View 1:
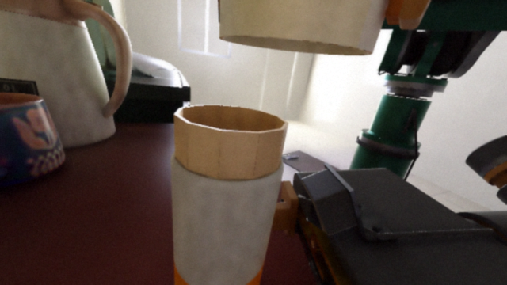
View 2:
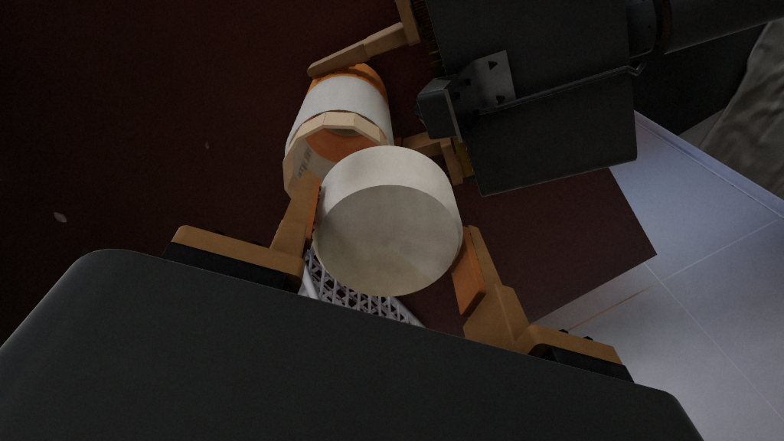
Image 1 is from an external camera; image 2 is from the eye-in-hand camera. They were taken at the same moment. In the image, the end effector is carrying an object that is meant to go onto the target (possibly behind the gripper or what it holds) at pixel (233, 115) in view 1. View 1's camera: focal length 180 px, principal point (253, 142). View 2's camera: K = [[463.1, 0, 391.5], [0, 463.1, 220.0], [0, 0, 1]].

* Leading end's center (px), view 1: (291, 47)
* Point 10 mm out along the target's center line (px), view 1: (236, 91)
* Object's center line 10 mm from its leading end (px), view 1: (297, 14)
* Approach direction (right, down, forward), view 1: [-0.13, 0.93, 0.35]
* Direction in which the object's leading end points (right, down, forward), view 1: [-0.10, 0.90, 0.42]
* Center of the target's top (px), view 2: (338, 177)
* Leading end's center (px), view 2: (386, 207)
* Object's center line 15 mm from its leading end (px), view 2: (387, 231)
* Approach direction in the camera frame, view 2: [-0.04, -0.50, 0.86]
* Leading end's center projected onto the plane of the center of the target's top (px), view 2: (383, 176)
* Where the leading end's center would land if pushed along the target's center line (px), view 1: (278, 123)
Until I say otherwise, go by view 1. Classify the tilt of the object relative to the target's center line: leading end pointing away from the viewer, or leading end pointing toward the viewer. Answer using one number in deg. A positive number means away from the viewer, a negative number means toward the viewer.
5
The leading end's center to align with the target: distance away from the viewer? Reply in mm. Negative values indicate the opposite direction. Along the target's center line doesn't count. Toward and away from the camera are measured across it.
4.1
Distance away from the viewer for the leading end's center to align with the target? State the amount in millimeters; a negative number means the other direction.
4.1
